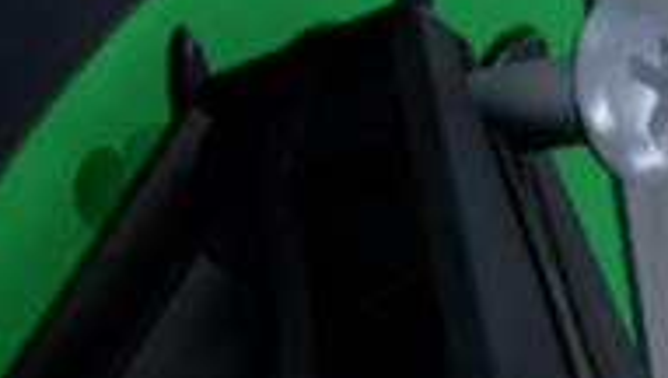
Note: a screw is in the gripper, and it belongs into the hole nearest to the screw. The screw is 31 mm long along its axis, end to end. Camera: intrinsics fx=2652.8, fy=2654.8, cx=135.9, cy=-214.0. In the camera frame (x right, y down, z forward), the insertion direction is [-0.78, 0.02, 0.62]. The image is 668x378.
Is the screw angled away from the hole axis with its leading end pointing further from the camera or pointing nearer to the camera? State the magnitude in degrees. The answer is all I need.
Further, 9°
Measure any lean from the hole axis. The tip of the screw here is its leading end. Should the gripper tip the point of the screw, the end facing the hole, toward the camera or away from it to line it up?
Toward the camera
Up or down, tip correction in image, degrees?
Up 9°
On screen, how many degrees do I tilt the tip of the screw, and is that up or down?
9°, up
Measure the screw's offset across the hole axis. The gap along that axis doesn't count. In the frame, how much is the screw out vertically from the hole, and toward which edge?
1 mm, toward the top edge
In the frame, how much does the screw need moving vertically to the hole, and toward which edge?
1 mm, toward the bottom edge
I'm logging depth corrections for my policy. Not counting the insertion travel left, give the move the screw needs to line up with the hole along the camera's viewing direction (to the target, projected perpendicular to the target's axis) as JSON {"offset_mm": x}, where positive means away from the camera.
{"offset_mm": 1}
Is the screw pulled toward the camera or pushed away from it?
pulled
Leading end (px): (149, 165)
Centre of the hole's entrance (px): (102, 190)
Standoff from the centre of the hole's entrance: 4 mm
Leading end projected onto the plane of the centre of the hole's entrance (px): (93, 160)
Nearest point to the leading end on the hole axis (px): (158, 195)
